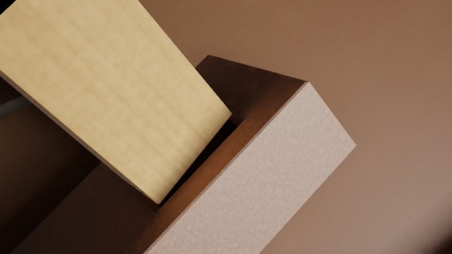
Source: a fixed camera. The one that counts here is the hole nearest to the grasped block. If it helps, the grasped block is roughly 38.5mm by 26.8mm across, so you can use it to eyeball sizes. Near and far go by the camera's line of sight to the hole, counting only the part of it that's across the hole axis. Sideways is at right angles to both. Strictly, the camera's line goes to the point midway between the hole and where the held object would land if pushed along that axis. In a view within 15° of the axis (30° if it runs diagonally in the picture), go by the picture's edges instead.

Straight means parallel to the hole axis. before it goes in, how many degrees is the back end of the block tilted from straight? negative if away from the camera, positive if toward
+9°
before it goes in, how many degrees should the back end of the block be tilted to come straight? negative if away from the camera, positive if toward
-9°
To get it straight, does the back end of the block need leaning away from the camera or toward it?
Away from the camera
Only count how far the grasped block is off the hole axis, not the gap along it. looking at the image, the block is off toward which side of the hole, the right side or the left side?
the left side
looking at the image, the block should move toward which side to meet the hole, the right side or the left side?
the right side
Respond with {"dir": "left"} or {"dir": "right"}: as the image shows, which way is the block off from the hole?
{"dir": "left"}
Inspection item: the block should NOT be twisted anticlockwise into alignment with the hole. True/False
True
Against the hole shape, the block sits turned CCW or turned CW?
CCW
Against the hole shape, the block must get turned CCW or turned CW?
CW
